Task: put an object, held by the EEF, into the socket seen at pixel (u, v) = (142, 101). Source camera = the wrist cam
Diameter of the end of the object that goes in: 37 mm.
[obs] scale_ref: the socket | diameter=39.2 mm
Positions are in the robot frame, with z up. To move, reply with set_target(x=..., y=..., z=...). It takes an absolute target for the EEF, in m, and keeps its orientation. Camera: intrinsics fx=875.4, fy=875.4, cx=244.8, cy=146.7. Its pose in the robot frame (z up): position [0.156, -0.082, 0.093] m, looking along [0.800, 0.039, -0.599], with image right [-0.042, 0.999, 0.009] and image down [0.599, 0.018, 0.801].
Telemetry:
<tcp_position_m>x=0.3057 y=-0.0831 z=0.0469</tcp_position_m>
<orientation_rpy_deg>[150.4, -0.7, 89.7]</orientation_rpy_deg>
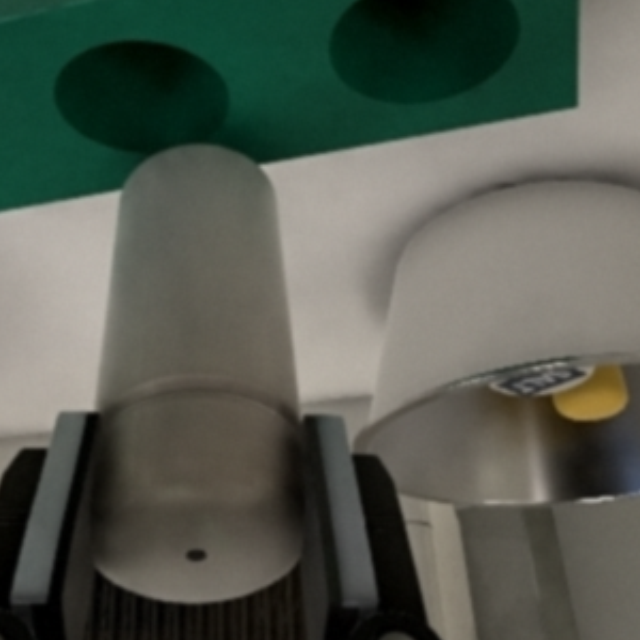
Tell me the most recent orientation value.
[150.4, -0.7, 89.7]

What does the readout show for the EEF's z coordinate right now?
0.0469 m
